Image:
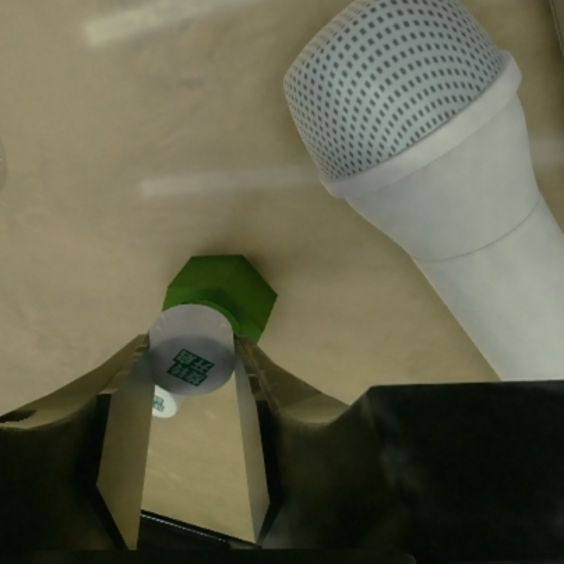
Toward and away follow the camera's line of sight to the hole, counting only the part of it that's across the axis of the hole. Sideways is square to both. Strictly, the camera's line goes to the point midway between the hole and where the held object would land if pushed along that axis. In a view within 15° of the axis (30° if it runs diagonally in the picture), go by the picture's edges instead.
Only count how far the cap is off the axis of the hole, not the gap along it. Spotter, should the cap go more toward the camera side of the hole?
No
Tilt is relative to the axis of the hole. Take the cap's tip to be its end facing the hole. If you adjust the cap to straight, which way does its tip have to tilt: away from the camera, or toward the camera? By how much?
Toward the camera, 9 degrees
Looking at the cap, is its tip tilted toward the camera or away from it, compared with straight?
away
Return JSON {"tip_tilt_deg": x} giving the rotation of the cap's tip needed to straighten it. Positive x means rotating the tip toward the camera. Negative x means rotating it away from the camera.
{"tip_tilt_deg": 9}
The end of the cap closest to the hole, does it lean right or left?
It leans left.
